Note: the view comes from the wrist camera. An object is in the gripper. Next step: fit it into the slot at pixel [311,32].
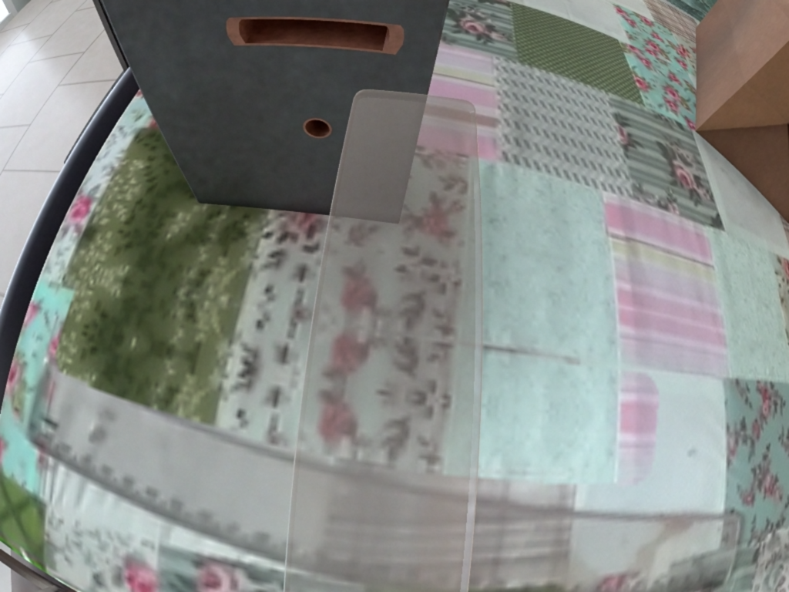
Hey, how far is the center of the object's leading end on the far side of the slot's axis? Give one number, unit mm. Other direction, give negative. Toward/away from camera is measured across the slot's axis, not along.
+12.2

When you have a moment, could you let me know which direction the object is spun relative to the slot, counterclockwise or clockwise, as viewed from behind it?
Counterclockwise

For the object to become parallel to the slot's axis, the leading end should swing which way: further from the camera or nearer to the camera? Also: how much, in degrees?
1° further

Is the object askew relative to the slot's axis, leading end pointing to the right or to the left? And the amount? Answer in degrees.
1° left

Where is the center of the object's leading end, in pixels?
(415, 95)

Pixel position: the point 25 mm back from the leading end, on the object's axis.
(409, 173)

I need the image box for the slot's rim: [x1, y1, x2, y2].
[239, 19, 389, 49]

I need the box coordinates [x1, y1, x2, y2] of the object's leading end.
[357, 87, 473, 106]

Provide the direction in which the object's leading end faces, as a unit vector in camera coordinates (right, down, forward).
[0.08, -0.94, 0.34]

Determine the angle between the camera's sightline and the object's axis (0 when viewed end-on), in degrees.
41

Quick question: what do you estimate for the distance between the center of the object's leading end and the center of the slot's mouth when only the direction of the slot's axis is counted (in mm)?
0.4

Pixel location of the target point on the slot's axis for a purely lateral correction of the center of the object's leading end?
(311, 33)

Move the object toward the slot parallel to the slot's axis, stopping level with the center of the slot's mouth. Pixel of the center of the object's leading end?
(415, 94)
